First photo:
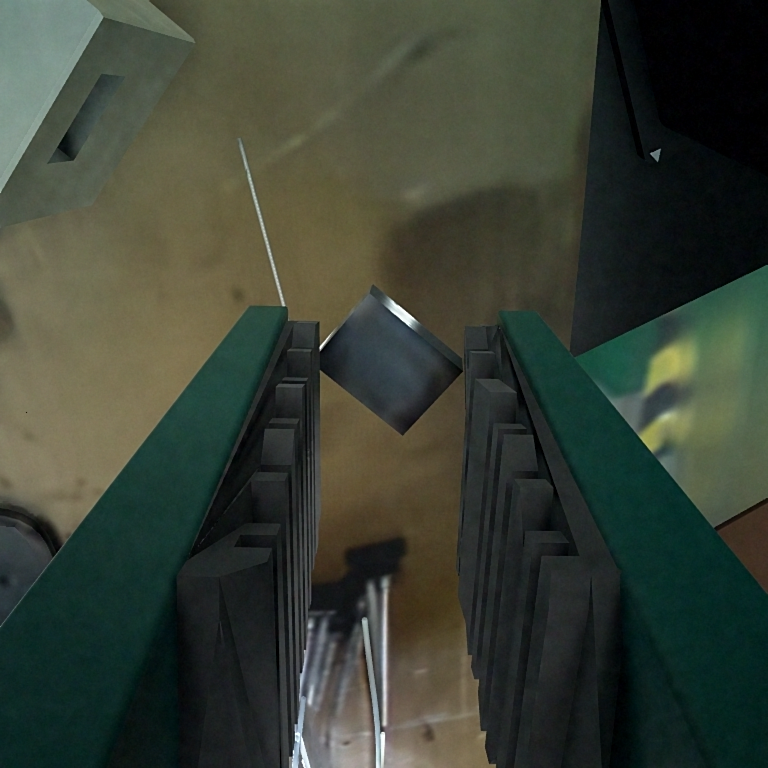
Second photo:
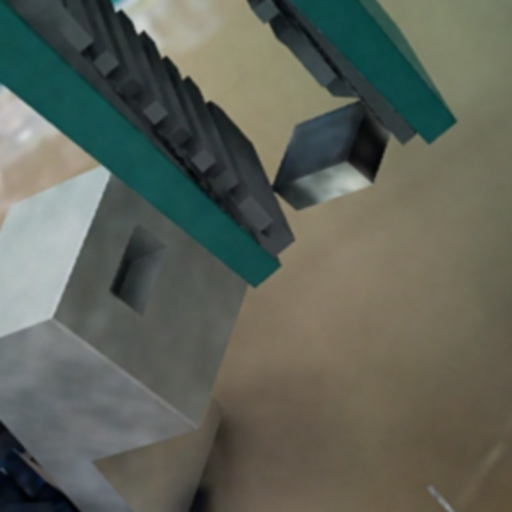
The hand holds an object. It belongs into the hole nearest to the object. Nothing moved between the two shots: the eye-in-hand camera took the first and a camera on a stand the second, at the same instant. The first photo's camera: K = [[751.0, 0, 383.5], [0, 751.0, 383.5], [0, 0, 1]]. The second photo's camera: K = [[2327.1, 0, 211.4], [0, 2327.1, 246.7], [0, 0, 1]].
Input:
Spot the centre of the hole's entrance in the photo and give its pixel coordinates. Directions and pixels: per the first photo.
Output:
[86, 119]

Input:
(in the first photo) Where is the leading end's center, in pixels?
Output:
[342, 322]

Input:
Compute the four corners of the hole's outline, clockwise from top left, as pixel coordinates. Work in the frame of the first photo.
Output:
[101, 73], [125, 76], [73, 160], [47, 163]

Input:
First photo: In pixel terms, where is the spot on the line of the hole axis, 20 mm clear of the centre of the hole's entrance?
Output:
[235, 238]

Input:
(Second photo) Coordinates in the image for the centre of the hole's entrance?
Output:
[139, 268]

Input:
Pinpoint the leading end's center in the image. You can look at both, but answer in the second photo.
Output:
[296, 167]

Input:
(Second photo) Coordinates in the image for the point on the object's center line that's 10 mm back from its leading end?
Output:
[353, 146]

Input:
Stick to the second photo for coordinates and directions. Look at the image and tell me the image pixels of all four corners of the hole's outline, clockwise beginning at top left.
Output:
[136, 222], [168, 247], [142, 316], [109, 291]

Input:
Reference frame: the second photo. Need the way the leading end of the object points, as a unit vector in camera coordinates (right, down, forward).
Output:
[-0.66, 0.23, 0.72]

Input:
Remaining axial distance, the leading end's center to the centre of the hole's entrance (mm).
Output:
35.0 mm

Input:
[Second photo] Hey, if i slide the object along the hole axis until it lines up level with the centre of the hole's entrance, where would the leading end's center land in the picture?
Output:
[116, 239]

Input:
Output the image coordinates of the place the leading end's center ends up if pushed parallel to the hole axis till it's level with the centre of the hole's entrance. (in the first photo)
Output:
[72, 107]

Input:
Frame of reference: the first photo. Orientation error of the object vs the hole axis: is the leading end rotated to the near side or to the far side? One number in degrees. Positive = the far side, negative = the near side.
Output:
-1

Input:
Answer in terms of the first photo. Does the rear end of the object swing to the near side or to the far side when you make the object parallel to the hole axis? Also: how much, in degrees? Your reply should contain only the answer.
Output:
1° to the near side

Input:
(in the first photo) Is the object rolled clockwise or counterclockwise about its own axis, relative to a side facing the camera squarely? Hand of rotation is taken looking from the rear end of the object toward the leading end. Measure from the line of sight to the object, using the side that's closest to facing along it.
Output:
Counterclockwise

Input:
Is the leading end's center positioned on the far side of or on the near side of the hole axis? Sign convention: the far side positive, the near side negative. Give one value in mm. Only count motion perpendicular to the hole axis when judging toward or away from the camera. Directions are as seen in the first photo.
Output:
-5.1

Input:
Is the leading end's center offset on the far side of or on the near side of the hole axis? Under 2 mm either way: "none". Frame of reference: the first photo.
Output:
Near side

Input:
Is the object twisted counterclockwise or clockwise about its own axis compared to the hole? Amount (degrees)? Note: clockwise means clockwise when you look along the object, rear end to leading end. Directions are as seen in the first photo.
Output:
1° clockwise
